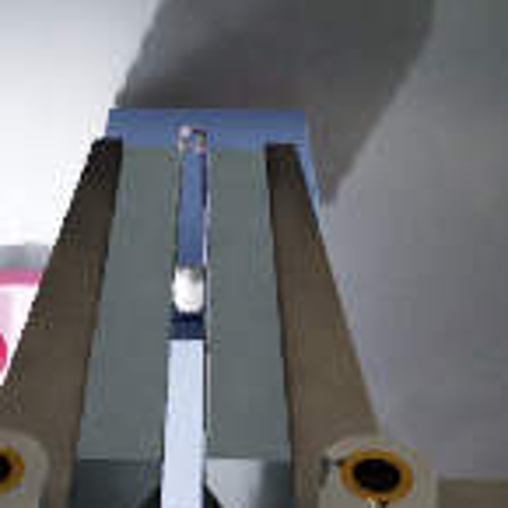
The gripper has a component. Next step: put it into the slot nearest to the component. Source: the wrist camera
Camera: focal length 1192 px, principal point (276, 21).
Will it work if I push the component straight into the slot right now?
No. Shift the component 1.6 mm farther from the camera. Then guide it straight in.
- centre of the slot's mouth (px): (191, 319)
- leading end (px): (189, 311)
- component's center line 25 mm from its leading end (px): (191, 155)
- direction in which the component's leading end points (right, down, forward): [-0.04, 0.94, 0.35]
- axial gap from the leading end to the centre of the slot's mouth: 2.5 mm
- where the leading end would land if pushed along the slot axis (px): (189, 325)
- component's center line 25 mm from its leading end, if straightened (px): (190, 158)
